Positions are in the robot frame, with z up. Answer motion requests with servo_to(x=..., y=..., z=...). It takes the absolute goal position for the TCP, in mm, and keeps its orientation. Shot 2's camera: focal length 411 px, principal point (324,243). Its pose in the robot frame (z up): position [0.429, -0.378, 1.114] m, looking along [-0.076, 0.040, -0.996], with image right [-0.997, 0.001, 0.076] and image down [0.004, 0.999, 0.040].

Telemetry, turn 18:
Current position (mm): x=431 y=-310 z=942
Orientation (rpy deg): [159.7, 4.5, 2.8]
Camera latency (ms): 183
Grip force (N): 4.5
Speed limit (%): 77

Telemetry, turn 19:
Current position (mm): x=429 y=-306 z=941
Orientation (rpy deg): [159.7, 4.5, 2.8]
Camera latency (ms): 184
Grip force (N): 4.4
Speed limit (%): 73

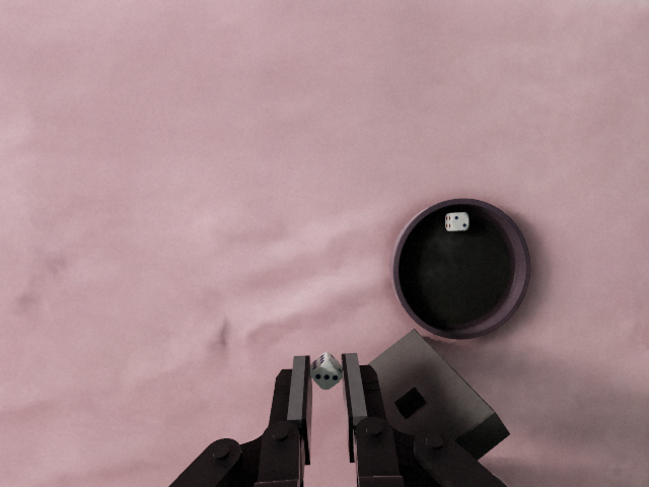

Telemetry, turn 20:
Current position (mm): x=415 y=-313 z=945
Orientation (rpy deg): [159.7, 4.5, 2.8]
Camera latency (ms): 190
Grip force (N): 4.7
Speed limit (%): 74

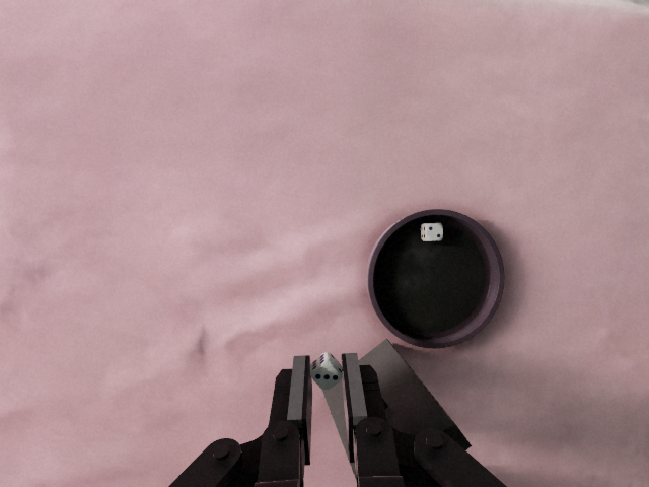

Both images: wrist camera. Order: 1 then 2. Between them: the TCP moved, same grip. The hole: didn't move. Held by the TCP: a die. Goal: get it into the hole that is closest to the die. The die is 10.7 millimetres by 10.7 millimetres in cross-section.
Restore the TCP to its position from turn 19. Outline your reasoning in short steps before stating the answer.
Now at x=415 y=-313 z=945
Move by x=14 y=7 z=-4
x: 415 + 14 = 429
y: -313 + 7 = -306
z: 945 - 4 = 941
Answer: servo_to(x=429, y=-306, z=941)
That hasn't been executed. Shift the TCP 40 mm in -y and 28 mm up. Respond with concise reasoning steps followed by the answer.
Now at x=415 y=-313 z=945
Move by x=0 y=-40 z=28
x: 415 + 0 = 415
y: -313 - 40 = -353
z: 945 + 28 = 973
Answer: servo_to(x=415, y=-353, z=973)
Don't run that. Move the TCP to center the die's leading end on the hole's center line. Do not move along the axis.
servo_to(x=412, y=-316, z=943)
